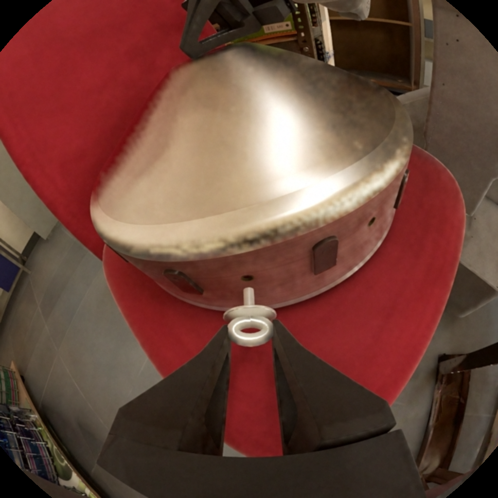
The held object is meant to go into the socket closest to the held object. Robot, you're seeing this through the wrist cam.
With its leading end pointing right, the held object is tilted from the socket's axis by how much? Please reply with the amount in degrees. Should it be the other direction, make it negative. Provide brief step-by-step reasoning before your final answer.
Leading end at [248, 289]
30 mm back along its center line: [251, 343]
If it were straight, that would be at [251, 344]
The difference has a component of 0.7 px left
At about 2.04 px/mm, that's 0.7 / 2.04 = 0.3 mm
Its rear end leans asin(0.3 / 30) = 1° that way, so its leading end points right
Final answer: 1
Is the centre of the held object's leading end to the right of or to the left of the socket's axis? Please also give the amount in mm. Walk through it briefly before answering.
Leading end at [248, 289], socket at [247, 278]
Gap along the axis ≈ 8.4 mm
Pushed straight in, it lands at [247, 276]
Its miss has a component of 0.4 px right
Scale that way ≈ 1.75 px/mm
Offset = 0.4 / 1.75 = 0.2 mm
Final answer: Right, 0.2 mm
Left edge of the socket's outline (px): [241, 278]
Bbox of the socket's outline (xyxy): [241, 276, 252, 280]
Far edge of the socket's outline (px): [247, 280]
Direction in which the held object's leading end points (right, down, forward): [-0.04, -0.77, 0.63]
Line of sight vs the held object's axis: 62°
